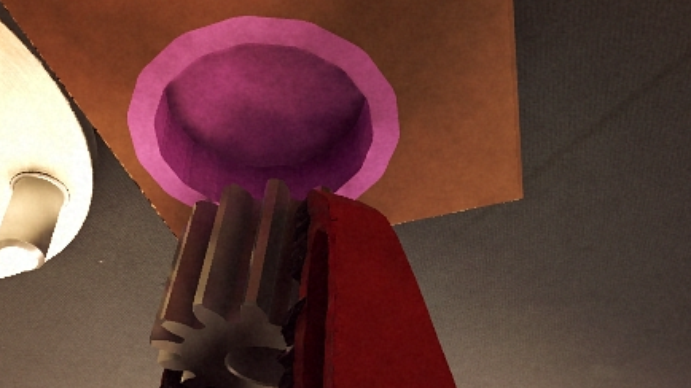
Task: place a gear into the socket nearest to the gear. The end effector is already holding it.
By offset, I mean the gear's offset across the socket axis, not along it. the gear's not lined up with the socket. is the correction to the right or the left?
to the left
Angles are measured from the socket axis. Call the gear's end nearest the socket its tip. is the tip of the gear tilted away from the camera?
no
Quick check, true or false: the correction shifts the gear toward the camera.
True
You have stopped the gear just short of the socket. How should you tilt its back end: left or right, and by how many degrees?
Right, 7°
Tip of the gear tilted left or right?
Right
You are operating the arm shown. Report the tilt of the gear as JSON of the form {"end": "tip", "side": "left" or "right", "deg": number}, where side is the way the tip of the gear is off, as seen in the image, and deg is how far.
{"end": "tip", "side": "right", "deg": 7}
